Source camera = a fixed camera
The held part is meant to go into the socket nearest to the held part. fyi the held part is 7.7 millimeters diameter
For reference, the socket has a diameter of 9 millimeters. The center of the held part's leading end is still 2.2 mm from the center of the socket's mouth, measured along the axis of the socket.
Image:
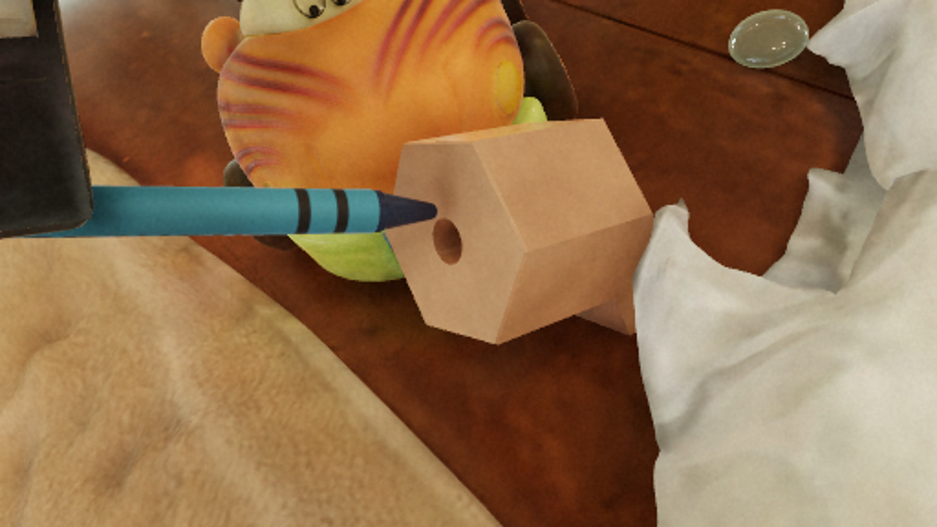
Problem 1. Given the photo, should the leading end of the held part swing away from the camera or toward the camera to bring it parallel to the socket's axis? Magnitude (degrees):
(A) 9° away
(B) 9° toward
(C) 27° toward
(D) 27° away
A
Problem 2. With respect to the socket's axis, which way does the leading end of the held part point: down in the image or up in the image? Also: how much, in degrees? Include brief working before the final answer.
Leading end at [435, 211]
50 mm back along its center line: [139, 211]
If it were straight, that would be at [160, 276]
The difference has a component of 71.9 px up in the image
At about 6.8 px/mm, that's 71.9 / 6.8 = 10.6 mm
Its rear end leans asin(10.6 / 50) = 12° that way, so its leading end points down in the image
Answer: Down, 12°
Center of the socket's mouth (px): [447, 241]
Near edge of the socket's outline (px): [461, 238]
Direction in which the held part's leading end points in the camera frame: [0.88, -0.03, 0.47]
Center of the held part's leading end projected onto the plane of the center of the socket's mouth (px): [445, 209]
